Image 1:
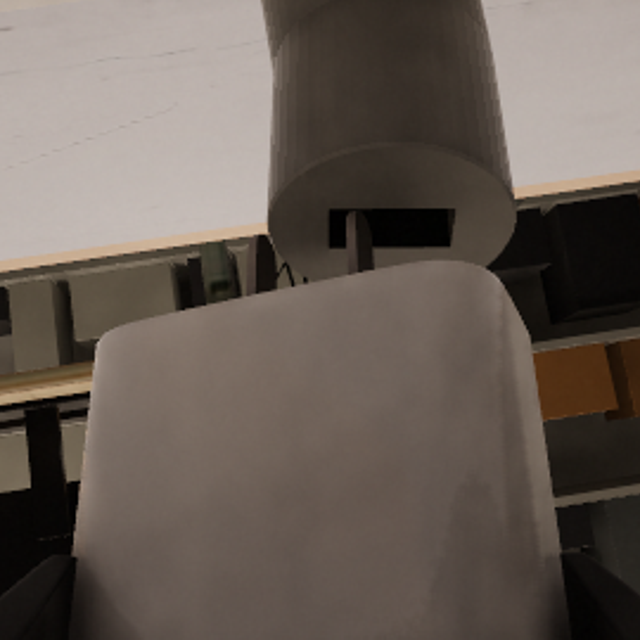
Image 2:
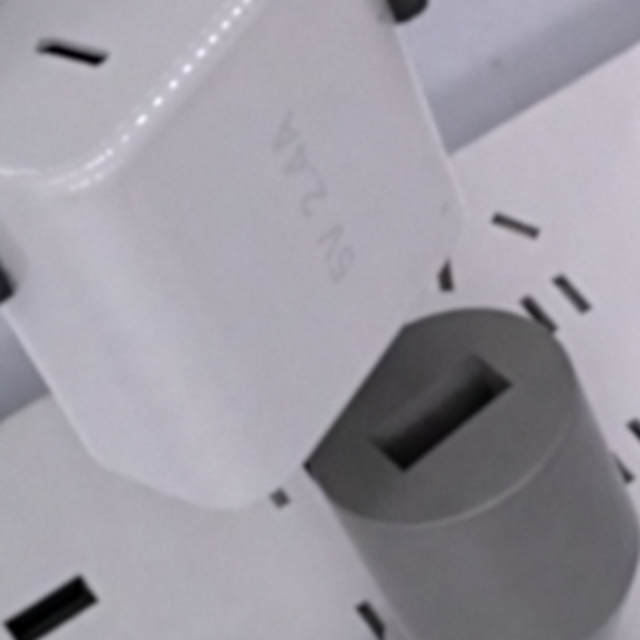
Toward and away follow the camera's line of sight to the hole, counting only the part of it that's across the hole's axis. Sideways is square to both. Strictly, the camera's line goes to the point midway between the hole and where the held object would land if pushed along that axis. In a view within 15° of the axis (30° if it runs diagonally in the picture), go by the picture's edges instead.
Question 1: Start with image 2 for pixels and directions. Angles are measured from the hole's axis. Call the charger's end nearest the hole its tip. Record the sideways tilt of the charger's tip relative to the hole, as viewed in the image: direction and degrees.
Left, 2°
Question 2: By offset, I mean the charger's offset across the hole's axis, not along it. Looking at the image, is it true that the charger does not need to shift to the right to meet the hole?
No
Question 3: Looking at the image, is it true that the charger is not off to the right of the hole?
Yes
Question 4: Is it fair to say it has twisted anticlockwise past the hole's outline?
Yes
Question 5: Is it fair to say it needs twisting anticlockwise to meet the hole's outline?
No
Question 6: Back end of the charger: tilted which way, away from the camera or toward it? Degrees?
Toward the camera, 4°
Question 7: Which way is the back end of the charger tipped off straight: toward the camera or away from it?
The back end is tipped toward the camera.
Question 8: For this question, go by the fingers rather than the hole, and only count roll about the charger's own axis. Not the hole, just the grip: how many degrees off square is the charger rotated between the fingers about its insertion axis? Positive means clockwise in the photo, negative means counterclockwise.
-22°
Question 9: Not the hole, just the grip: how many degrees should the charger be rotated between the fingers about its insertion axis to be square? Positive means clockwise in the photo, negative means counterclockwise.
22°
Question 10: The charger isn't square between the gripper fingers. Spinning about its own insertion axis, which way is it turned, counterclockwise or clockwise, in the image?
counterclockwise
